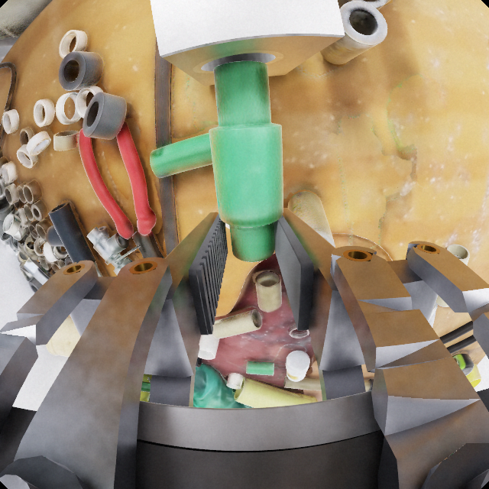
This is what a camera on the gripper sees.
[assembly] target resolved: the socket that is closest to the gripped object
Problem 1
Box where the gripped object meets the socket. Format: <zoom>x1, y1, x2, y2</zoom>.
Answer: <zoom>60, 10, 360, 310</zoom>
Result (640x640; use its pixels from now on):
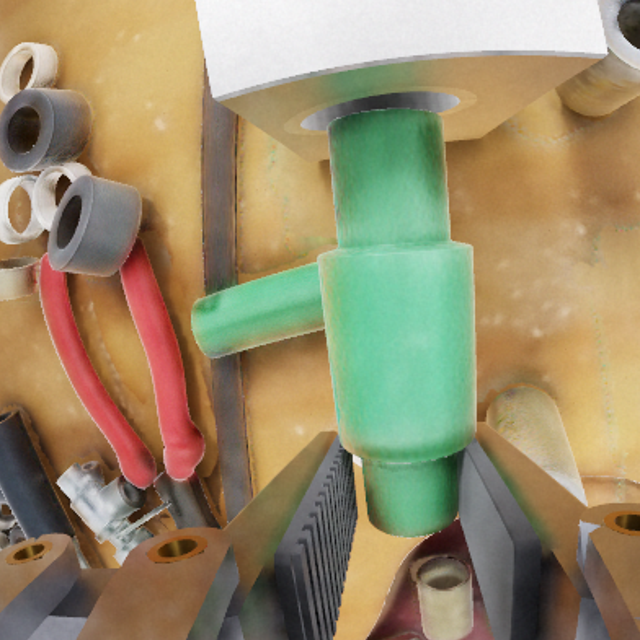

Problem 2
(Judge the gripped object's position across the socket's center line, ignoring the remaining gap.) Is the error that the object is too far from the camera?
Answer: No

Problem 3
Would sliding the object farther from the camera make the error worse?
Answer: No

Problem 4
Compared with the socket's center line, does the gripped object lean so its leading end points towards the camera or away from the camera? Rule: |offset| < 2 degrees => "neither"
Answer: neither

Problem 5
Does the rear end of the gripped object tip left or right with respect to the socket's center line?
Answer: left

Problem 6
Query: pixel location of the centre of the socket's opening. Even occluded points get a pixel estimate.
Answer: (380, 112)

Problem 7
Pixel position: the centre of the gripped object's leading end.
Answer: (384, 120)

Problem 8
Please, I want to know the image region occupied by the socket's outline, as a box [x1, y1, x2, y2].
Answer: [300, 91, 459, 130]

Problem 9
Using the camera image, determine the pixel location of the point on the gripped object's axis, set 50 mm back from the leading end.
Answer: (404, 381)

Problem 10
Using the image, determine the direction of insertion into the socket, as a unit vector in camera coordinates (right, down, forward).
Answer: [-0.16, -0.83, -0.53]

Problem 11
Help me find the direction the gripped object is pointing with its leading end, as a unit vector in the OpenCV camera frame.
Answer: [-0.07, -0.85, -0.52]

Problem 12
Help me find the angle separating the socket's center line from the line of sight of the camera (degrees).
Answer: 78.2 degrees

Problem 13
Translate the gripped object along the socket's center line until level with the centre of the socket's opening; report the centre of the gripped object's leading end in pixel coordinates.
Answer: (382, 107)

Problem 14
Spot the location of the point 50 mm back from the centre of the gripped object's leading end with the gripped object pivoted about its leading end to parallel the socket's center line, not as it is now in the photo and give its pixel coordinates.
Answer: (426, 377)
